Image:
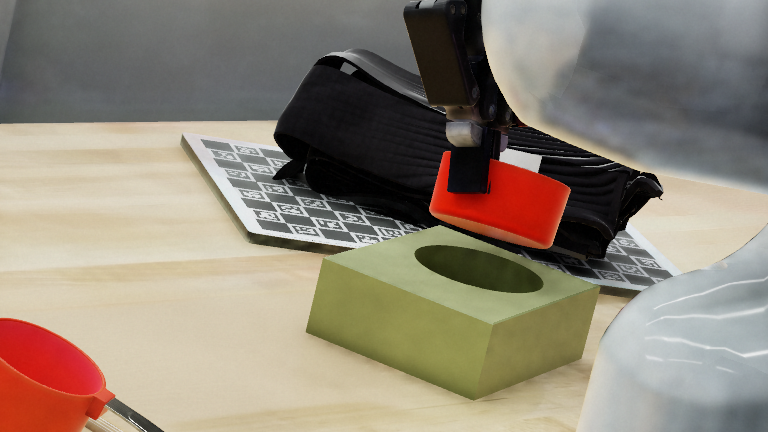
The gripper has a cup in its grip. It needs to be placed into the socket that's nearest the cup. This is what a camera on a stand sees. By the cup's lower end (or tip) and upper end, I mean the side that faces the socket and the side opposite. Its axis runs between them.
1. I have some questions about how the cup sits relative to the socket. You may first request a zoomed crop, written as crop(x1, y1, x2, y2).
crop(370, 120, 620, 370)
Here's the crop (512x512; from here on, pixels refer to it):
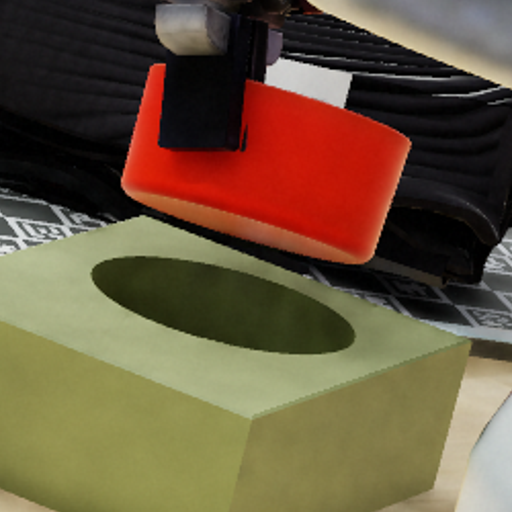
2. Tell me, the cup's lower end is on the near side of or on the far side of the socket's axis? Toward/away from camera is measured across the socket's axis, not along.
far side
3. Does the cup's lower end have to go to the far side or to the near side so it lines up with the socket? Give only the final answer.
near side
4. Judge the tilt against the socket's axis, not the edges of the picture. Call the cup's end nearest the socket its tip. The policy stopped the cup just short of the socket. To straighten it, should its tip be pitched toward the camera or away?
Its tip should be pitched away from the camera.
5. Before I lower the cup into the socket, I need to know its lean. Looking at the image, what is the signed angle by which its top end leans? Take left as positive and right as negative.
-2°
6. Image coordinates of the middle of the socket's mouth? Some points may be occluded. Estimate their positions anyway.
[223, 304]
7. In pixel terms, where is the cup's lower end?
[244, 228]
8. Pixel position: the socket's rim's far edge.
[232, 269]
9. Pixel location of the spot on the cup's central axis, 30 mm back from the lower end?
[275, 122]
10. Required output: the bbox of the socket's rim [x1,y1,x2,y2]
[90, 256, 355, 354]
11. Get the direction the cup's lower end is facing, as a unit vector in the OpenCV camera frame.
[-0.29, 0.95, -0.08]
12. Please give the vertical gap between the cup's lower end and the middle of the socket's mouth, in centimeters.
2.0 cm
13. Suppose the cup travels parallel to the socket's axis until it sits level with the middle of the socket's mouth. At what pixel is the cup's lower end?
[226, 296]
